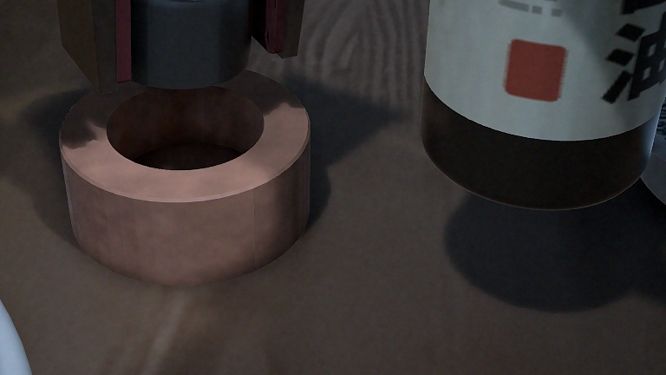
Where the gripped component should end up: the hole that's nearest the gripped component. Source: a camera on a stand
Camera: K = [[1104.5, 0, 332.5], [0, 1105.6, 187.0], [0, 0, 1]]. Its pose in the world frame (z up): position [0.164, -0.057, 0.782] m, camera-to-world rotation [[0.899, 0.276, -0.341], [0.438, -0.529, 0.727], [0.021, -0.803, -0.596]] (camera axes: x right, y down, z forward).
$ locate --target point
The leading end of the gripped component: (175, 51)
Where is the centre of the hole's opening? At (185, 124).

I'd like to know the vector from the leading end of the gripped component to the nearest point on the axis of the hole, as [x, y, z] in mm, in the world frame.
[3.2, -2.9, 0.0]
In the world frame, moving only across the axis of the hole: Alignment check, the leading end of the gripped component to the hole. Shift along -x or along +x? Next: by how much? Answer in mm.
+x, 3.2 mm
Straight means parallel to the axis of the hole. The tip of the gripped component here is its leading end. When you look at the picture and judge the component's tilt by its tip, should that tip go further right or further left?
The tip should go further right.
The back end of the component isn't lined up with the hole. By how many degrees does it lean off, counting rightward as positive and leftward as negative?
+5°
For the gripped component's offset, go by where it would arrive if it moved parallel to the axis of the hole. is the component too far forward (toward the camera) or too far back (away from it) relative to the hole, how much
too far back, 4.2 mm
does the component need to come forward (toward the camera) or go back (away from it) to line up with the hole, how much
forward, 4.2 mm
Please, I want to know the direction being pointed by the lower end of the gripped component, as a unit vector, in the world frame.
[-0.06, -0.05, -1.00]
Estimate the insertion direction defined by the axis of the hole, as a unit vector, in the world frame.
[0.00, 0.00, -1.00]
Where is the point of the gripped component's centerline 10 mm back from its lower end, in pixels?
(176, 7)
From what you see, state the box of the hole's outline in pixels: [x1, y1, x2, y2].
[106, 83, 264, 170]
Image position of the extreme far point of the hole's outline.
(182, 83)
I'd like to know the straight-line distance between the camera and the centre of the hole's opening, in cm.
24.0 cm
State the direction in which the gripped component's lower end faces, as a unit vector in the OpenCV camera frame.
[-0.10, 0.81, 0.57]
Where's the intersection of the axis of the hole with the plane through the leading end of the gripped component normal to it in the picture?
(181, 60)
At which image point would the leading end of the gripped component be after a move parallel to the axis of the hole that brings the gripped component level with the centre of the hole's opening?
(180, 114)
